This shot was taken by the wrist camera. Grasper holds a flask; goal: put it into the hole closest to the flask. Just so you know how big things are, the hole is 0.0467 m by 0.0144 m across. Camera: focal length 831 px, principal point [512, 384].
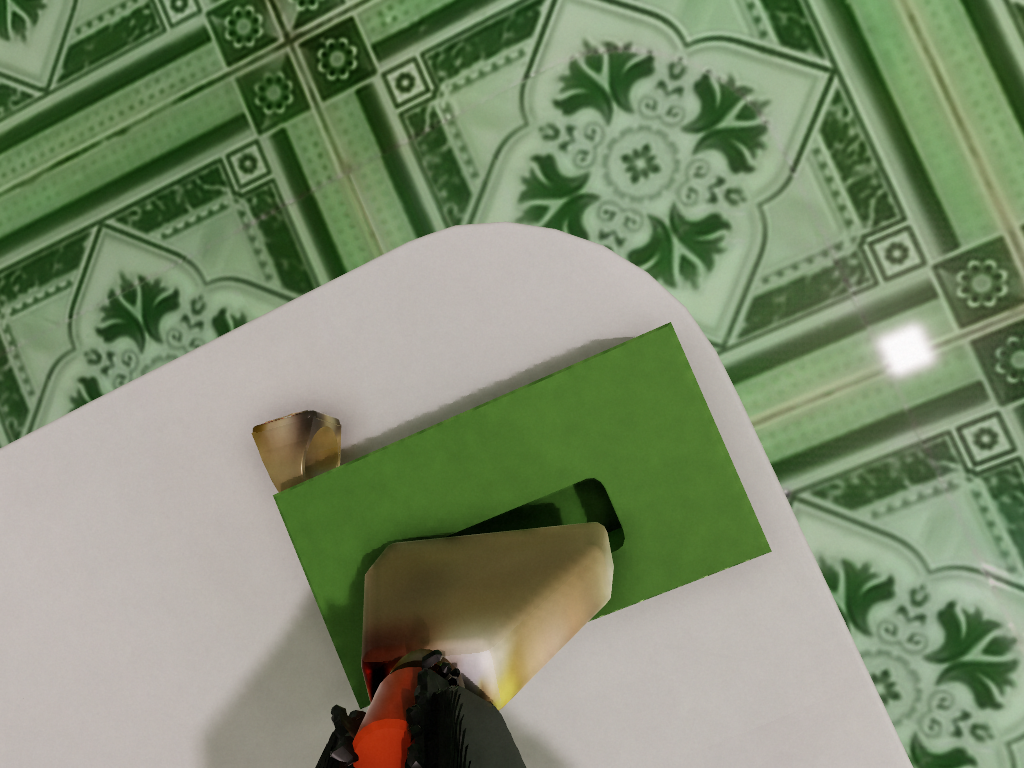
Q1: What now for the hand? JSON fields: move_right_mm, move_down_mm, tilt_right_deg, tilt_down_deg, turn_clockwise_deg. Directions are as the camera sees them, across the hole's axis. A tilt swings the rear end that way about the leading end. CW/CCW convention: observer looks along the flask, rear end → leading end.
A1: {"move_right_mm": -0.2, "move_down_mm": 0.6, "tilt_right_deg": 3, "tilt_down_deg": -12, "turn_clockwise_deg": -14}
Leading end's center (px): [498, 555]
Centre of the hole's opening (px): [500, 555]
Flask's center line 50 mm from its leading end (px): [408, 717]
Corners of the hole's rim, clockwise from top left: [376, 565], [598, 473], [630, 545], [405, 634]
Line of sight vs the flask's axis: 27.7°
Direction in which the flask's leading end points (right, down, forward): [0.22, -0.22, 0.95]
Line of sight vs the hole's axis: 15.9°
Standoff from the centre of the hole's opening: 2.9 mm
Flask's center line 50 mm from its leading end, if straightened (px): [428, 642]
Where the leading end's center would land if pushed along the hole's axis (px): [501, 552]
